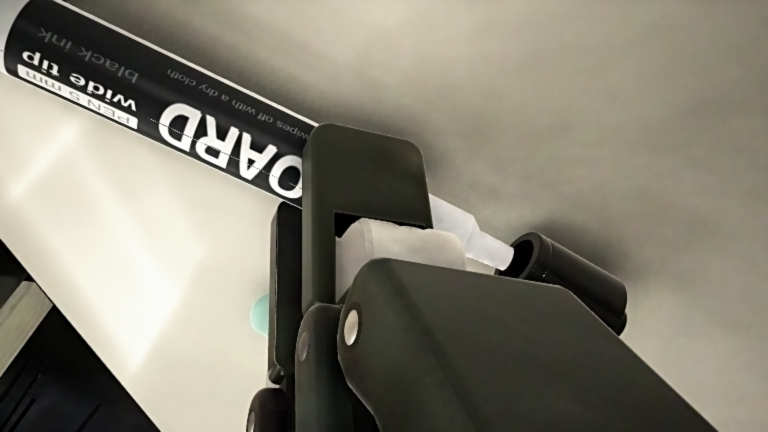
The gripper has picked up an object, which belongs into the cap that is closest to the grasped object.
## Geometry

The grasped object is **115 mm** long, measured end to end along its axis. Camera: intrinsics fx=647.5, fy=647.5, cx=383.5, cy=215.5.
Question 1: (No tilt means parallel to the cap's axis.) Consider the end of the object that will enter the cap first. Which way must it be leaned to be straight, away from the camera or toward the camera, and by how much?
Away from the camera, 5°
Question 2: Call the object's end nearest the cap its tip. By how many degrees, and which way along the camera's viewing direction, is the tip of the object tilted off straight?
5° toward the camera
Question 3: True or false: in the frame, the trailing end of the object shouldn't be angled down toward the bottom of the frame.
True
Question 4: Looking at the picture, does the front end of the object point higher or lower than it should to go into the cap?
higher
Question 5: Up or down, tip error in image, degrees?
Up 8°
